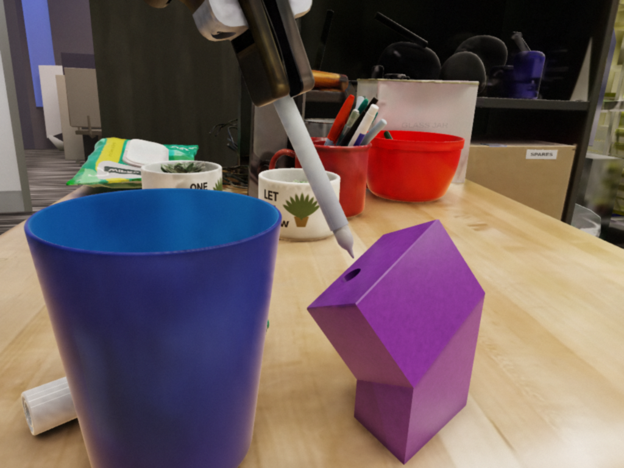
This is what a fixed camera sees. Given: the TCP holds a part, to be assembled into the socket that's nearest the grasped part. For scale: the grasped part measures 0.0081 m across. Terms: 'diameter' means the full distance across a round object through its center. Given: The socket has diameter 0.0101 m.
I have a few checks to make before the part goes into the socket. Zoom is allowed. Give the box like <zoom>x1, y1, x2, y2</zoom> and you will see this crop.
<zoom>310, 200, 420, 310</zoom>
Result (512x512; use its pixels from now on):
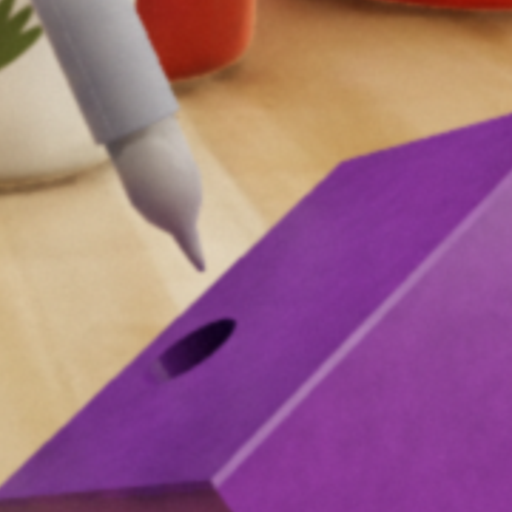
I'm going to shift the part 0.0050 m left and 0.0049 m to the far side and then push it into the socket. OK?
No. Swing the part's rear end 10° left and 6° to the near side, pivoting on its leading end. Then make that move, and guide it straight in.
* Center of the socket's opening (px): (189, 351)
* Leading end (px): (202, 271)
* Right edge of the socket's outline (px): (235, 320)
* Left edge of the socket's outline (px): (143, 382)
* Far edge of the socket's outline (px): (181, 338)
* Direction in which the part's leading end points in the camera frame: [0.41, 0.91, 0.06]
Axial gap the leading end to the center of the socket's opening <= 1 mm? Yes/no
No
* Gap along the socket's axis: 0.0069 m
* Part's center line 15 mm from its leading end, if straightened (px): (108, 133)
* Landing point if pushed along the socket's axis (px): (244, 333)
